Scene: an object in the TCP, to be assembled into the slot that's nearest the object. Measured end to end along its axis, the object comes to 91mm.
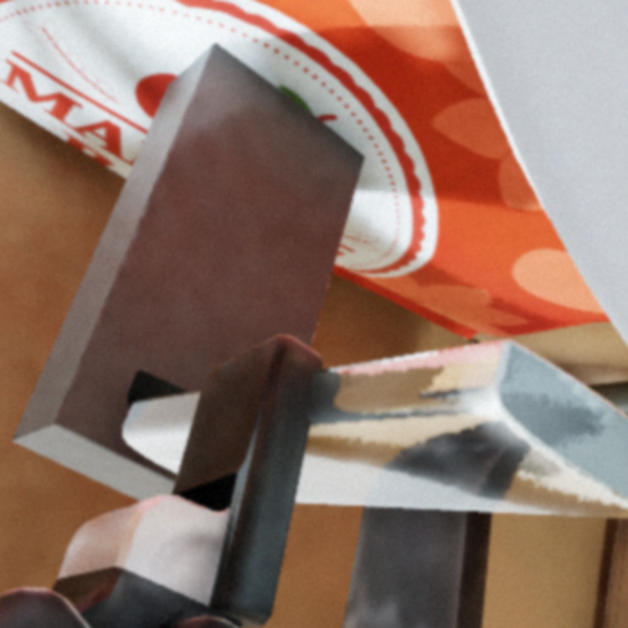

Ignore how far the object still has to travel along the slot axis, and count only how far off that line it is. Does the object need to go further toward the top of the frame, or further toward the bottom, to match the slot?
Further toward the top
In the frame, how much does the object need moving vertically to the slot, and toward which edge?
6.3 mm, toward the top edge
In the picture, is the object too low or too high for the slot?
It's too low in the picture.
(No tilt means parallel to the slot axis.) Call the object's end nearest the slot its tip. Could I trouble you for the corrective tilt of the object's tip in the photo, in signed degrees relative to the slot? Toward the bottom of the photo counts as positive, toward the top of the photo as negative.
+4.9°
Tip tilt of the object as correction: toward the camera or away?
As correction, the tip should be tilted 3.5° toward the camera.
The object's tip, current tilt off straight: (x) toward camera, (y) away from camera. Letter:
y
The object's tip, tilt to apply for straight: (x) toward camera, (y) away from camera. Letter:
x
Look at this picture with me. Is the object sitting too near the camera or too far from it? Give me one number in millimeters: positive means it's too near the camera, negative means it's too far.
+10.9 mm
